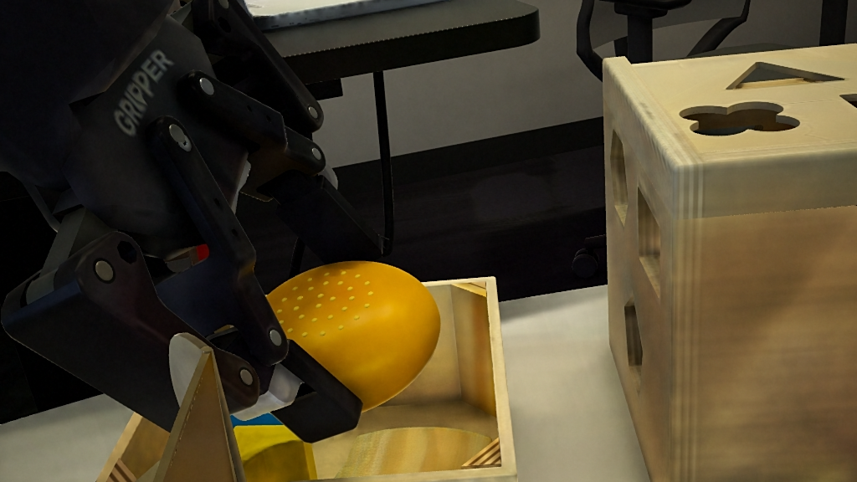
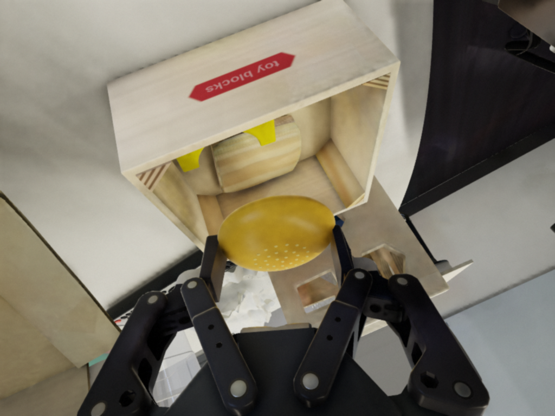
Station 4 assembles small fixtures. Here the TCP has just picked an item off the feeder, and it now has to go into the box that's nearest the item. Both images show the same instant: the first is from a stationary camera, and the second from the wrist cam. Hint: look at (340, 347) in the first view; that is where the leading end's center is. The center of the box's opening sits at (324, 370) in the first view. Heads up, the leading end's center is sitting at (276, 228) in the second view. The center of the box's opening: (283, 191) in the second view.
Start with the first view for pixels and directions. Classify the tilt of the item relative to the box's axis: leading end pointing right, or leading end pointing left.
right
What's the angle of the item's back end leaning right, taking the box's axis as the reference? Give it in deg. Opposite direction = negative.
-7.9
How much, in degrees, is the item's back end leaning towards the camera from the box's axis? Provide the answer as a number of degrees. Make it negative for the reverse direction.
9.9
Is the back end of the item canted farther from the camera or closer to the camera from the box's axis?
closer
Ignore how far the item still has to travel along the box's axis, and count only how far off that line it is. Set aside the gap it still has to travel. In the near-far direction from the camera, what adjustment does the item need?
Move it farther from the camera.
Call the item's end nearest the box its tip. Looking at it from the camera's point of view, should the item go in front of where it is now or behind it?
behind
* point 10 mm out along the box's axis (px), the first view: (320, 346)
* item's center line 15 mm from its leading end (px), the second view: (280, 249)
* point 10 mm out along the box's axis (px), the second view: (289, 204)
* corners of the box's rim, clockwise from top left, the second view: (133, 174), (391, 72), (363, 201), (219, 261)
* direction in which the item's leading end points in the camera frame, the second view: [-0.16, -0.81, 0.56]
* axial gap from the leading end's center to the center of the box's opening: 16.2 mm
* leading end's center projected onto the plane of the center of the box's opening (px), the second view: (267, 207)
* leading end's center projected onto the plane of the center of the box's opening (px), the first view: (347, 387)
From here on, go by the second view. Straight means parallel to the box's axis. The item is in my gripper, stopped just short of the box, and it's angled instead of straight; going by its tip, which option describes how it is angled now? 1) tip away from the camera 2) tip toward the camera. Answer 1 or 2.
1
